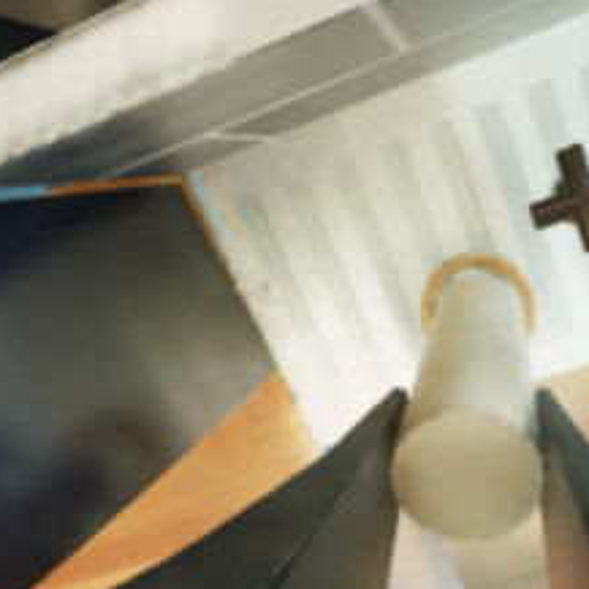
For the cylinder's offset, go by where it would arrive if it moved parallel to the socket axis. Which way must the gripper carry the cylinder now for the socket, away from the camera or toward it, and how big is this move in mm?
Away from the camera, 1.8 mm.
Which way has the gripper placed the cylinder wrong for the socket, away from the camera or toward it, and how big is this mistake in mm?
Toward the camera, 1.8 mm.
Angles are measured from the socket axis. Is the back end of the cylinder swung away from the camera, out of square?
Yes
